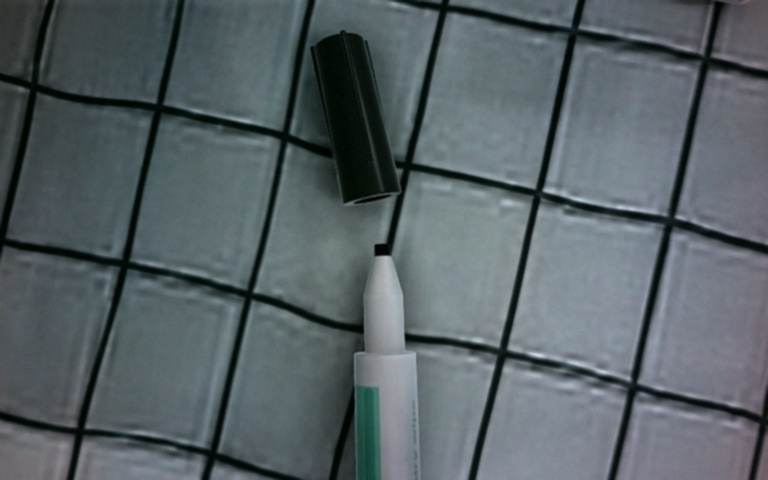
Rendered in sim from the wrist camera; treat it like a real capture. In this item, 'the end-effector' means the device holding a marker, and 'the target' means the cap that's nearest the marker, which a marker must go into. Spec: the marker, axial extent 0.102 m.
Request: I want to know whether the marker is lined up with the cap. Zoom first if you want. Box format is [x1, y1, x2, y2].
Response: [320, 140, 520, 340]
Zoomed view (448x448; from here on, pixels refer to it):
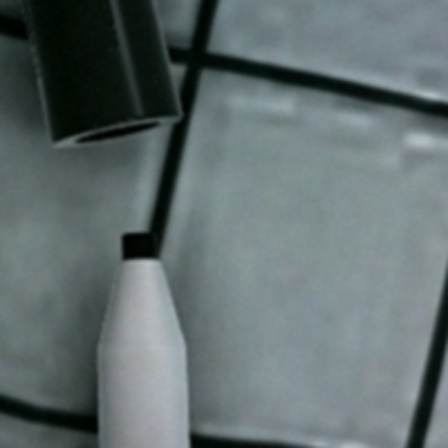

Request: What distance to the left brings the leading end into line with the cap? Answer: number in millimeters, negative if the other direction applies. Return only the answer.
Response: -0.1

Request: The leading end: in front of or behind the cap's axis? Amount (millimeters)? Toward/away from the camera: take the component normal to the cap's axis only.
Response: Can't tell exactly from this view: probably between 9.0 mm in front and 2.0 mm behind. I'd look again from closer, or from another side.

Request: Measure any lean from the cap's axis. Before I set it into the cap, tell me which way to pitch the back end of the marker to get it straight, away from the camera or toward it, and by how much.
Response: Away from the camera by 8°

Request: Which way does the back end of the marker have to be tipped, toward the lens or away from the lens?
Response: Away from the lens

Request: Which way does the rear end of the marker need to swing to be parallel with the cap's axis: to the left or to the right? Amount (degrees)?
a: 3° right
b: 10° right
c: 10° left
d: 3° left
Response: b

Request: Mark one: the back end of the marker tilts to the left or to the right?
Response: left

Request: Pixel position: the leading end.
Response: (138, 234)

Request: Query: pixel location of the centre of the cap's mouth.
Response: (117, 132)

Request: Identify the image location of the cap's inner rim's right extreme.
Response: (160, 123)

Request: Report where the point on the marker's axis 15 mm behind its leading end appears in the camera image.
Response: (142, 365)

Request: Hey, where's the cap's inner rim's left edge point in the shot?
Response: (74, 142)

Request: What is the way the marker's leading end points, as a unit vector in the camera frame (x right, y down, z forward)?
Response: [-0.03, -0.99, 0.16]

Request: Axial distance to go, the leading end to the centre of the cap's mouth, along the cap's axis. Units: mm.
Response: 12.2 mm

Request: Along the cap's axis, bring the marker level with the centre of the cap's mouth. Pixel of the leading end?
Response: (116, 131)

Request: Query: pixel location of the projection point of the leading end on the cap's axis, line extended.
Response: (139, 234)
